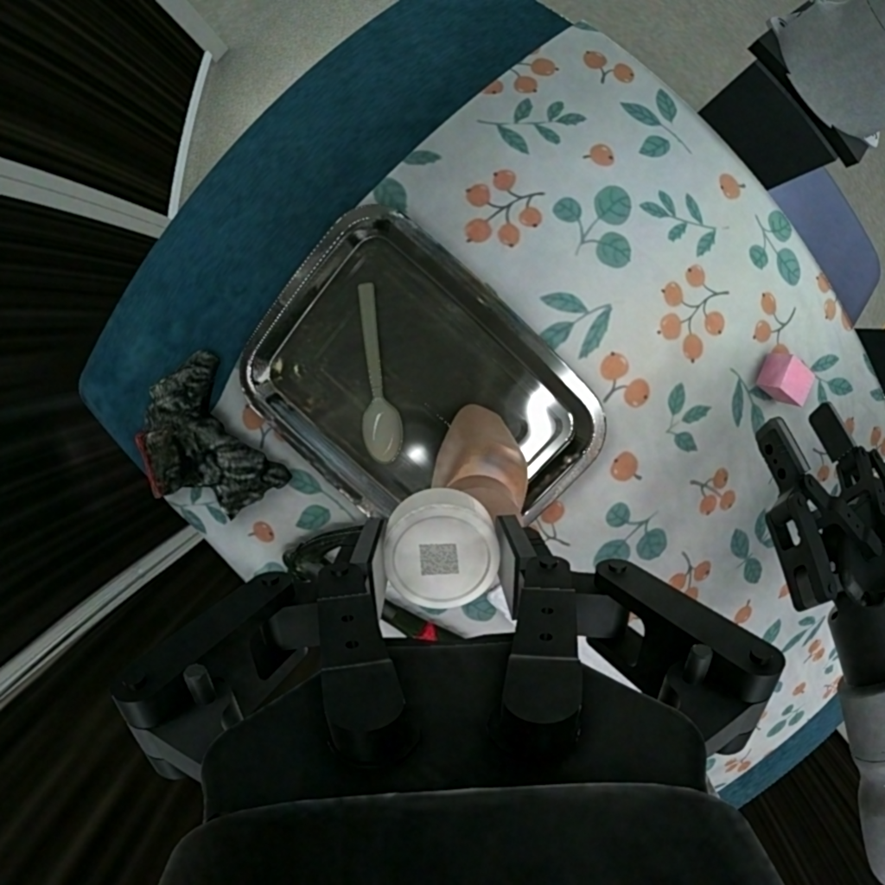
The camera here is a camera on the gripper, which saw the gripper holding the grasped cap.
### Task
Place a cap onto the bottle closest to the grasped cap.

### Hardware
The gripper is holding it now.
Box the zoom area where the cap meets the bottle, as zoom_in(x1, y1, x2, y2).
zoom_in(300, 320, 610, 630)
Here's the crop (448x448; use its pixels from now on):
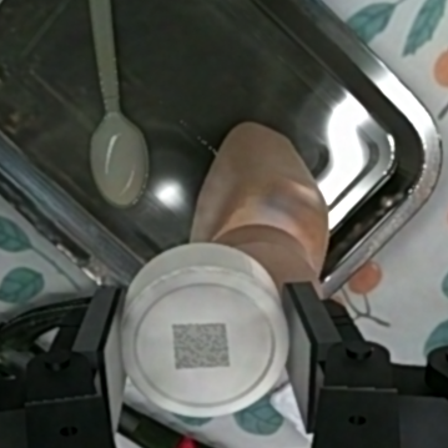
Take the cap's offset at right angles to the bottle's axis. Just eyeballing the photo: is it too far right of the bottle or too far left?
It's too far left.
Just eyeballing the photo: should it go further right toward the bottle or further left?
It should go further right.
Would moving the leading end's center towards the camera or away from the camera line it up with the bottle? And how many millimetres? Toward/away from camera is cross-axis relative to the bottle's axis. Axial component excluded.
Away, 2 mm
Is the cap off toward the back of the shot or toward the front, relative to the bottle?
Toward the front
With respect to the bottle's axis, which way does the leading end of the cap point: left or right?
Left
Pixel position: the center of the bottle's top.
[258, 304]
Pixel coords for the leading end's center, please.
[202, 317]
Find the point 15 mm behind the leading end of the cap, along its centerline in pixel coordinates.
[204, 343]
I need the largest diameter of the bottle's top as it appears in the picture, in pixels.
130 px
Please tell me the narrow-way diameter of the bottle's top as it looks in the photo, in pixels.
117 px
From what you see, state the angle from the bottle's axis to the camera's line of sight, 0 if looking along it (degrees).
24 degrees
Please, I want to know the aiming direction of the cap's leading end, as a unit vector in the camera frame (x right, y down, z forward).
[-0.03, -0.21, 0.98]
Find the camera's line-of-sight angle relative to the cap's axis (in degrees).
25 degrees
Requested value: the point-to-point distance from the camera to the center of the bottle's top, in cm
17.8 cm
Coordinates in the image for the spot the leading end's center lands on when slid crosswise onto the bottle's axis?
[261, 323]
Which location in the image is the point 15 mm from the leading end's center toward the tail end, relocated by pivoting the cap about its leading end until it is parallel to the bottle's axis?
[200, 342]
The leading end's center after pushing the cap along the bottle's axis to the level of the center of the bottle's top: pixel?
[204, 298]
